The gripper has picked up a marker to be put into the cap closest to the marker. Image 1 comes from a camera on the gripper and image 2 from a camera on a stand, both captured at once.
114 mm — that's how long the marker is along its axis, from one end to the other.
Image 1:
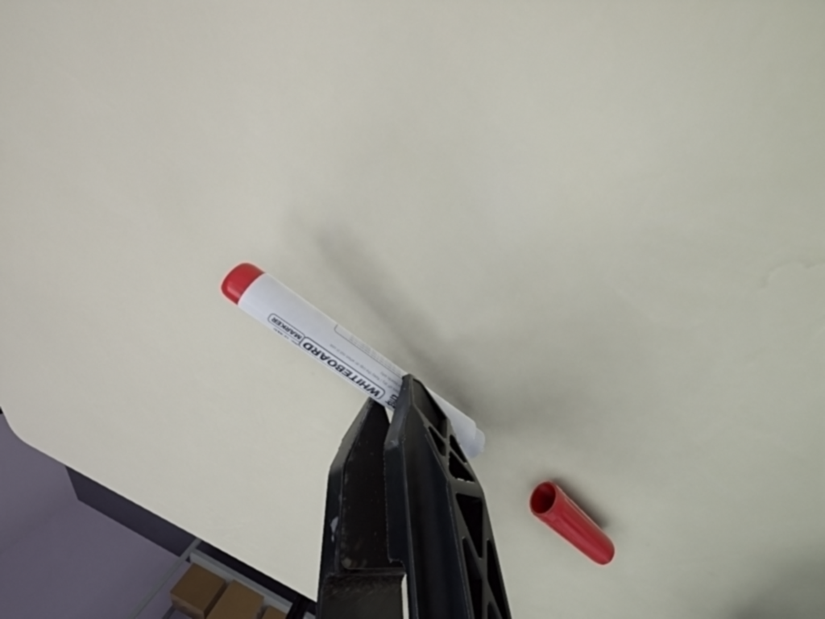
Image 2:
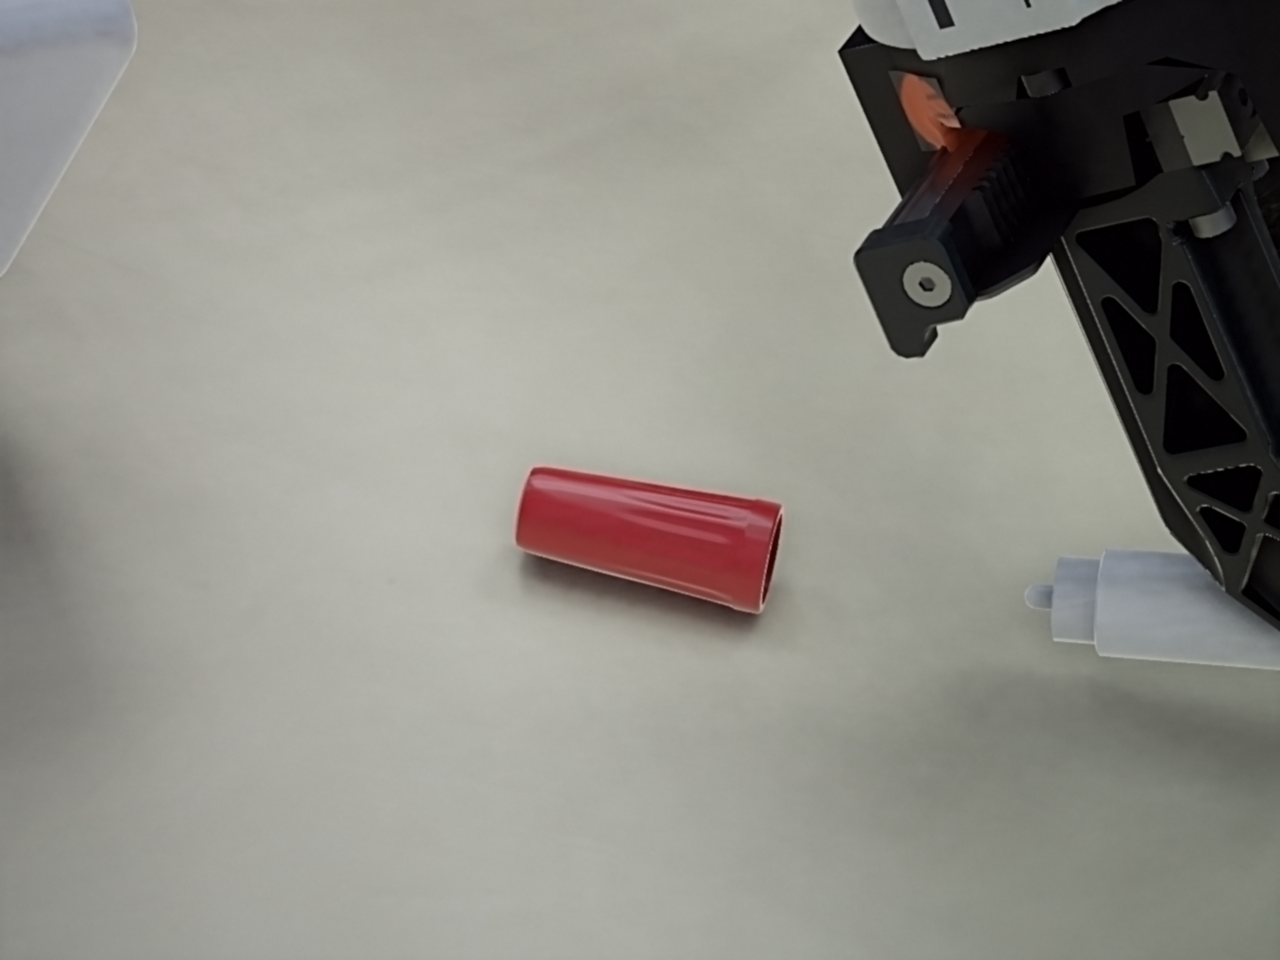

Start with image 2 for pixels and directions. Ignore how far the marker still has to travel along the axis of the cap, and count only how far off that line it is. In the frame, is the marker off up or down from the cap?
up
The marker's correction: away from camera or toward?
Away from the camera.
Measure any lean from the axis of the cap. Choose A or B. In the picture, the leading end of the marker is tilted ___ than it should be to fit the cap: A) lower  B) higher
A
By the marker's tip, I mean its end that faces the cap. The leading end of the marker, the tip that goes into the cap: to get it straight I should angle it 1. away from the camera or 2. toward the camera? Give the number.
2
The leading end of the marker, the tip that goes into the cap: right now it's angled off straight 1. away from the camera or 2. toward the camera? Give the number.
1
